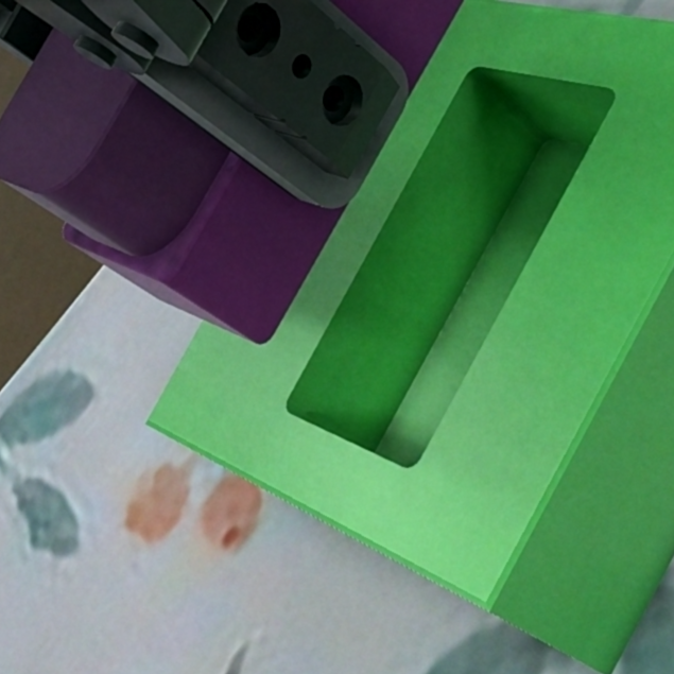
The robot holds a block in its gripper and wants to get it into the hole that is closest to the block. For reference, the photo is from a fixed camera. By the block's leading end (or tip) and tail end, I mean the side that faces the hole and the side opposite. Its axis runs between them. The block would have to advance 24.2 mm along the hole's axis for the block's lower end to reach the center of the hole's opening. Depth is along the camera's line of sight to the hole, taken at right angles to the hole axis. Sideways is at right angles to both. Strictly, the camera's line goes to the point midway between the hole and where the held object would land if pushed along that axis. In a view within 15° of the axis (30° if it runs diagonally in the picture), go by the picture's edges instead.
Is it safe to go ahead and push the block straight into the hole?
Not yet. Shift the block 1.5 mm down in the image and 12.2 mm toward the camera. Then slide it straight in.

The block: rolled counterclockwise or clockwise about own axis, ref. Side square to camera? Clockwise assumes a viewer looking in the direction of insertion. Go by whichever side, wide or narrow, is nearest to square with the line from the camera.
Counterclockwise
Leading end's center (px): (312, 138)
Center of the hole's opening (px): (444, 256)
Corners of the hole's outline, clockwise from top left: (471, 64), (620, 89), (413, 472), (281, 409)
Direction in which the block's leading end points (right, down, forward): [0.64, 0.41, 0.65]
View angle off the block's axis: 56 deg
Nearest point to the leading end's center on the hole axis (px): (345, 177)
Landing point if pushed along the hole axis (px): (409, 216)
